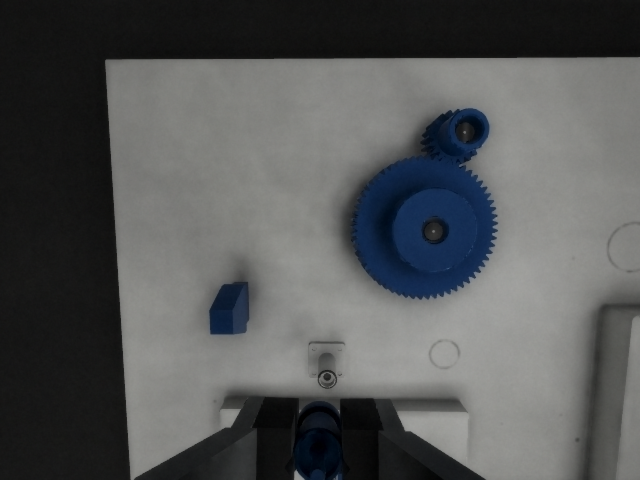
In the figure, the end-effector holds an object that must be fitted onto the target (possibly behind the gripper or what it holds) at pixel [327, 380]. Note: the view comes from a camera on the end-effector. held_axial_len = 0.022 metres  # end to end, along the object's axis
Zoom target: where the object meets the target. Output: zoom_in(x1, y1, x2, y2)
zoom_in(200, 290, 390, 480)
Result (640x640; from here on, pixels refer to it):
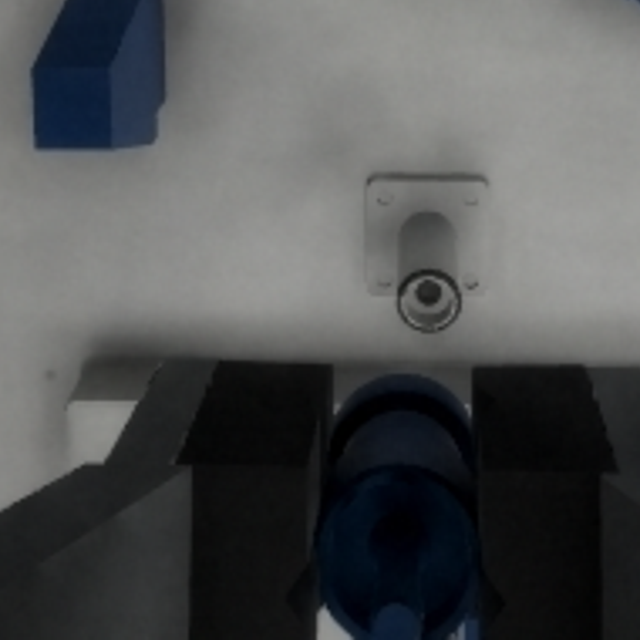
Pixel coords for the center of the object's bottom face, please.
[402, 453]
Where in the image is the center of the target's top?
[429, 303]
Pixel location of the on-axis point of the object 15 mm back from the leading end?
[397, 558]
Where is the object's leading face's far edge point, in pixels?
[402, 539]
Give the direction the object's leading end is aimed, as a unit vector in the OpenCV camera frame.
[0.02, 0.13, 0.99]
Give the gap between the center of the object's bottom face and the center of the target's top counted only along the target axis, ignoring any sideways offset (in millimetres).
30.2
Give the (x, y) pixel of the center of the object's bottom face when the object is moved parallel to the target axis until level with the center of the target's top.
[406, 271]
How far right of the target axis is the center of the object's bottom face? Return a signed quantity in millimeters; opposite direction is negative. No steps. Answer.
-2.8
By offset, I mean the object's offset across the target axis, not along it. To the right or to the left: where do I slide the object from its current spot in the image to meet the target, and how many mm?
To the right, 2.8 mm
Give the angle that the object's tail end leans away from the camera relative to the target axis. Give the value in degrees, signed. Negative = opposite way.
-13
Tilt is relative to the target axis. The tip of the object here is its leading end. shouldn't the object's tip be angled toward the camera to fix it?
yes
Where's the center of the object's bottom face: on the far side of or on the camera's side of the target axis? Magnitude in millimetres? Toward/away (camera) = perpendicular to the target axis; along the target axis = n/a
4.2 mm to the camera's side
